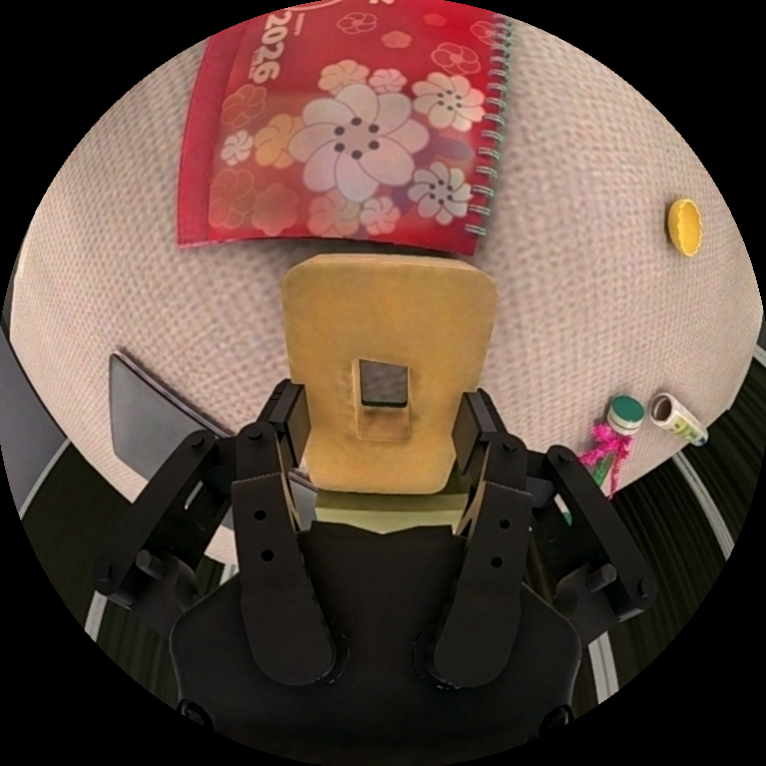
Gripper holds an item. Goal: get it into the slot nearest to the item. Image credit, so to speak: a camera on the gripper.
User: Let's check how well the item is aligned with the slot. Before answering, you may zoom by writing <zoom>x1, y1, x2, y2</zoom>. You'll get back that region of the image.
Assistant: <zoom>250, 160, 640, 550</zoom>
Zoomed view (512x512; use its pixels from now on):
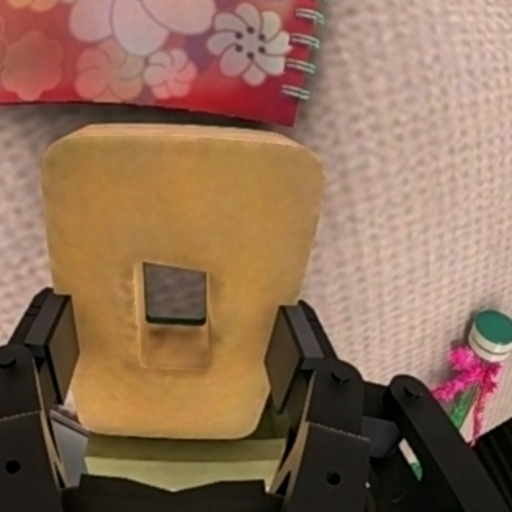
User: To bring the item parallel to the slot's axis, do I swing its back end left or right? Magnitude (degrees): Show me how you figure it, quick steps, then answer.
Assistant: Leading end at (167,412)
50 mm back along its center line: (172,321)
If it were straight, that would be at (177,322)
The difference has a component of 4.8 px left
At about 2.98 px/mm, that's 4.8 / 2.98 = 1.6 mm
Its back end leans asin(1.6 / 50) = 2° that way, so its leading end points right
Answer: Right, 2°
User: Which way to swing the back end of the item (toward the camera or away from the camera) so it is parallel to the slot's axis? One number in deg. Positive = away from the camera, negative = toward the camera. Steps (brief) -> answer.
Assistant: If it were straight, the item would be seen about 36° from end-on
It's seen about 37° from end-on
Its back end leans 37 - 36 = 1° away from the camera, so its leading end points toward the camera
Answer: -1
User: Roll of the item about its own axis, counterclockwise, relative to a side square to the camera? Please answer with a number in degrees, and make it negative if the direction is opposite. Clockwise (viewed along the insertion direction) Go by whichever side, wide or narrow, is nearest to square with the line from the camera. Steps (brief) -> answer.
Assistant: Across its leading end, its midline runs from (95,407) to (239,413)
Square to the camera, that would run from (95,406) to (239,414)
So it's rolled about 1° counterclockwise
Answer: 1
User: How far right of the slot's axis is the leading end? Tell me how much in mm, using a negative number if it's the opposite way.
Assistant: -18.3
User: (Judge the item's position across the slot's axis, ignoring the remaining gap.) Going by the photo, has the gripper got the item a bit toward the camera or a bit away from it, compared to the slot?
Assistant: A bit toward the camera, 5.1 mm.
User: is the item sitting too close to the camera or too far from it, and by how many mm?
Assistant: too close to the camera, 5.1 mm
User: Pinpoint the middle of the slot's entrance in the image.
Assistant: (210,411)
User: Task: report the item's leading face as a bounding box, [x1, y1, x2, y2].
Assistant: [90, 383, 243, 440]
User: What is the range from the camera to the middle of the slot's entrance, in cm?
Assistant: 15.8 cm
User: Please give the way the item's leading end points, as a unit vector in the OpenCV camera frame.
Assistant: [-0.05, 0.83, 0.55]
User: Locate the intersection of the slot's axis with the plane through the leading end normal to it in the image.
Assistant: (210,410)
